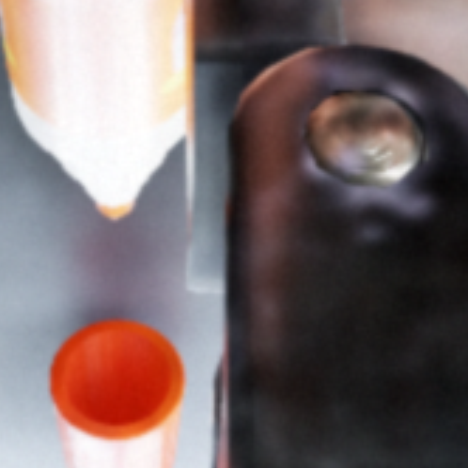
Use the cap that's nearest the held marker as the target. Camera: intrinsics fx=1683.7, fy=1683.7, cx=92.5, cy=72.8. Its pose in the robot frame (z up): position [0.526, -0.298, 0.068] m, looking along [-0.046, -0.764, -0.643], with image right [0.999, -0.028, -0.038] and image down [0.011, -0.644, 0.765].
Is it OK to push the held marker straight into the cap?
Not yet. Swing the held marker's tail end 10° away from the camera, pivoting on its leading end. Shift the held marker 5 mm toward the camera. Then slide it straight in.
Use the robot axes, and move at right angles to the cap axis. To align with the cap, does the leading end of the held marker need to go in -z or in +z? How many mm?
5 mm +z
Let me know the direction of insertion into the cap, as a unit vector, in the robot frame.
[0.00, -1.00, 0.00]
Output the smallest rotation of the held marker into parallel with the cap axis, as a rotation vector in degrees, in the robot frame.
[-10, 0, 0]
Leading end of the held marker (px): [115, 213]
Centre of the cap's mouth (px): [117, 376]
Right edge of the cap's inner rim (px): [171, 375]
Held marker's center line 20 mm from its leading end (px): [109, 114]
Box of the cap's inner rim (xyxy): [63, 330, 170, 425]
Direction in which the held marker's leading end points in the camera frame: [0.04, 0.50, 0.87]
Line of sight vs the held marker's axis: 25°
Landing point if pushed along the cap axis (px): [119, 338]
